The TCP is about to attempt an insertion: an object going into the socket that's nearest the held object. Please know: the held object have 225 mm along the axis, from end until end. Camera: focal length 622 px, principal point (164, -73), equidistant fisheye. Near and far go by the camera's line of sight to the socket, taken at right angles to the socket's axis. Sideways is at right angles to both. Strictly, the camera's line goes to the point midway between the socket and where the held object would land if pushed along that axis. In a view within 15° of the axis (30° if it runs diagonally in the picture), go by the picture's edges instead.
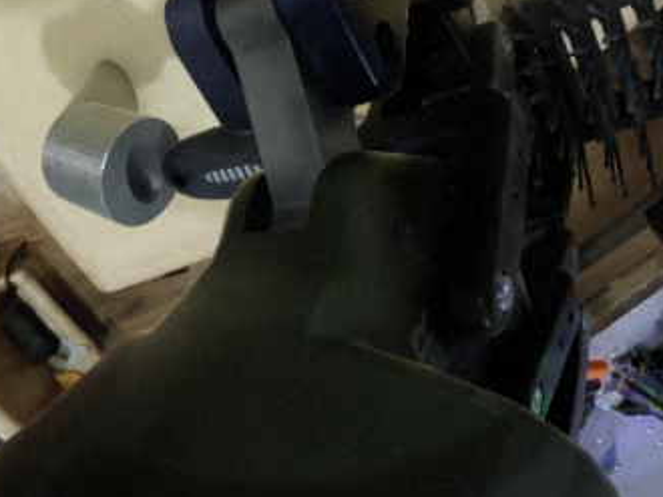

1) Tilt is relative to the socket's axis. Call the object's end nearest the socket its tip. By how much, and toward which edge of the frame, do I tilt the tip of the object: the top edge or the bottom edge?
19° toward the top edge
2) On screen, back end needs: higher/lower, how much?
Lower, 19°
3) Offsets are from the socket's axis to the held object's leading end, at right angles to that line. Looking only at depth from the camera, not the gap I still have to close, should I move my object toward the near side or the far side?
Toward the near side.
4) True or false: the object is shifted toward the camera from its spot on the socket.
False
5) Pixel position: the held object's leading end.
(164, 175)
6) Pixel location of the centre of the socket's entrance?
(144, 173)
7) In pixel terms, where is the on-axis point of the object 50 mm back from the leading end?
(265, 155)
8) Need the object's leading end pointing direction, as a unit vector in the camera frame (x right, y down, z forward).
[-0.69, 0.39, 0.60]
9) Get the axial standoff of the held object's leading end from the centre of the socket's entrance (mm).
2.1 mm
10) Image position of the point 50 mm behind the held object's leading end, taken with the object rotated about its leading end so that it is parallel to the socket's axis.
(268, 205)
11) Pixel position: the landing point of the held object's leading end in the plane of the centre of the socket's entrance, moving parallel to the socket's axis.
(160, 174)
